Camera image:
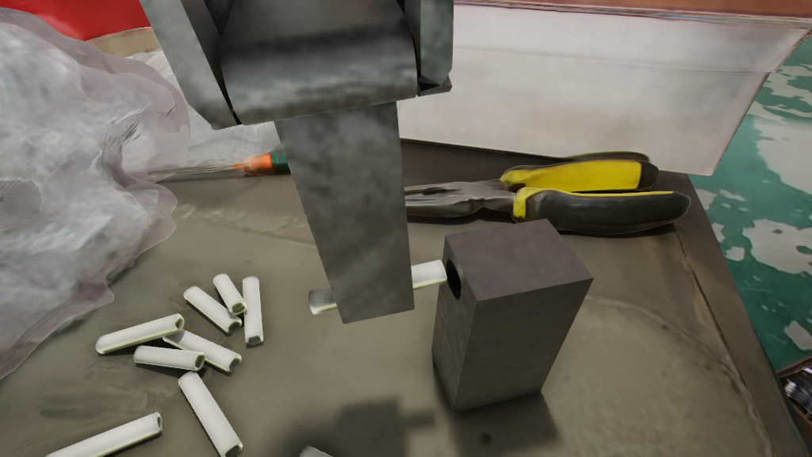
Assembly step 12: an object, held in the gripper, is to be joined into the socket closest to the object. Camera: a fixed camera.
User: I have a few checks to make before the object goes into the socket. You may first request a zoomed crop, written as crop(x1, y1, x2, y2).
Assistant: crop(390, 230, 490, 330)
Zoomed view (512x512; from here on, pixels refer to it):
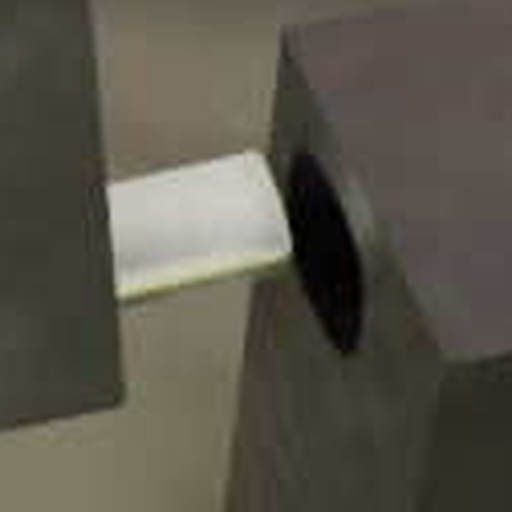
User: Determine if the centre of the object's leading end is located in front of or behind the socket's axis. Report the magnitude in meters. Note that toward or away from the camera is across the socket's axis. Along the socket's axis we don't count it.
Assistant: In front, 0.003 m
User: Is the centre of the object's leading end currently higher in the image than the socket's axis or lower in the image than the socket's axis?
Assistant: Higher
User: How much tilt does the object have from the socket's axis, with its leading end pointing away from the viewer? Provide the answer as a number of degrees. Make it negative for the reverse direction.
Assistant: -9
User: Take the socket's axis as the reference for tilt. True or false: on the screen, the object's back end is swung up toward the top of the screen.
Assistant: False
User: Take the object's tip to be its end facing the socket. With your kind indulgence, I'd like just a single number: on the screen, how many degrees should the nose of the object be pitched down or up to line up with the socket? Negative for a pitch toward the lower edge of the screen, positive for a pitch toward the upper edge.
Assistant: -3°
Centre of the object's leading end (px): (276, 209)
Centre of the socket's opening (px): (323, 251)
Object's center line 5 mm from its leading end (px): (197, 227)
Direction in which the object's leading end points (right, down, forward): [0.97, -0.22, 0.07]
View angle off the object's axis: 82°
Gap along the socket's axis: 0.003 m
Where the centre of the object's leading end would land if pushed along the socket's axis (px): (327, 199)
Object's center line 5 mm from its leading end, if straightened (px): (199, 223)
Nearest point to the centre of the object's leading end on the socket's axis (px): (273, 261)
